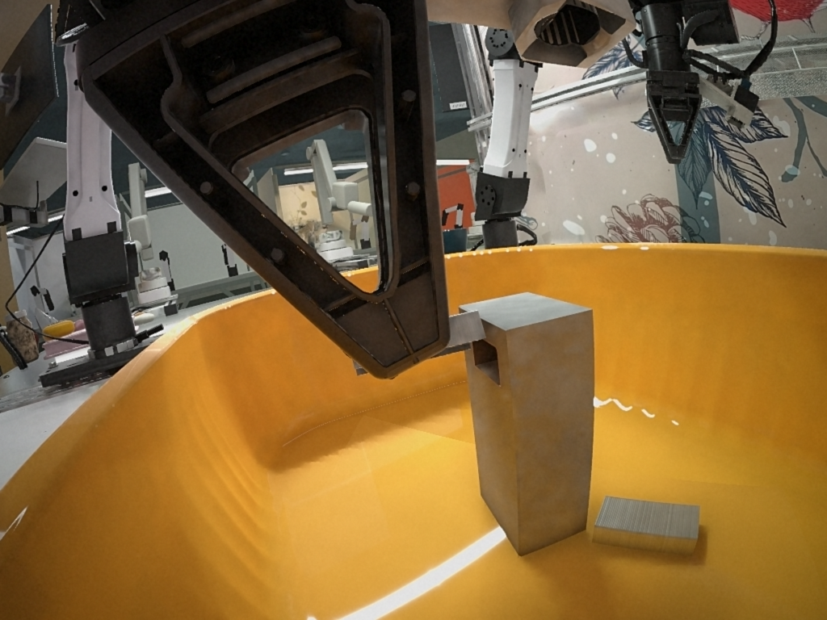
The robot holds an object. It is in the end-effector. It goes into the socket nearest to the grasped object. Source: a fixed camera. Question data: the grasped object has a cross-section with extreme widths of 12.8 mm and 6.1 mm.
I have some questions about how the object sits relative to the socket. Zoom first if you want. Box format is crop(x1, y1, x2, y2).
crop(410, 250, 570, 410)
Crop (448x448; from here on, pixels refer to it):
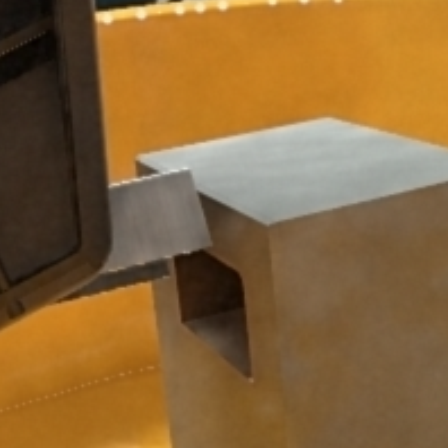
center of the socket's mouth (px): [208, 300]
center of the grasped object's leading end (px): [178, 224]
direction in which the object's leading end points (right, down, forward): [0.96, -0.21, 0.16]
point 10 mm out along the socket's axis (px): [85, 330]
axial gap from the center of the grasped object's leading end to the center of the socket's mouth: 1.2 mm
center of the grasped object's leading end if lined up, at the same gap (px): [194, 304]
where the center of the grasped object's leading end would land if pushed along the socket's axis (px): [193, 221]
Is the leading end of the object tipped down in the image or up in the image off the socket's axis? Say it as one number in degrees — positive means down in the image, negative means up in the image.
-1.2
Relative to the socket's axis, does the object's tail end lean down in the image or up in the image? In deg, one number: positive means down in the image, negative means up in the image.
+1.2
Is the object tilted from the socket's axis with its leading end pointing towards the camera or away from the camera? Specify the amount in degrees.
towards, 0.7°
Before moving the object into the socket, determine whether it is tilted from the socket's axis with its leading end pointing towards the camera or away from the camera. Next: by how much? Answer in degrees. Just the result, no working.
towards, 0.7°
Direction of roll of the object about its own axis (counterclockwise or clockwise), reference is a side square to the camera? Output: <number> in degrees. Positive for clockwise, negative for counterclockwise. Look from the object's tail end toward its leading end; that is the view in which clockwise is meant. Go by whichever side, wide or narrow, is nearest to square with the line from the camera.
-8.9
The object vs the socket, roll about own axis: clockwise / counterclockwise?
counterclockwise
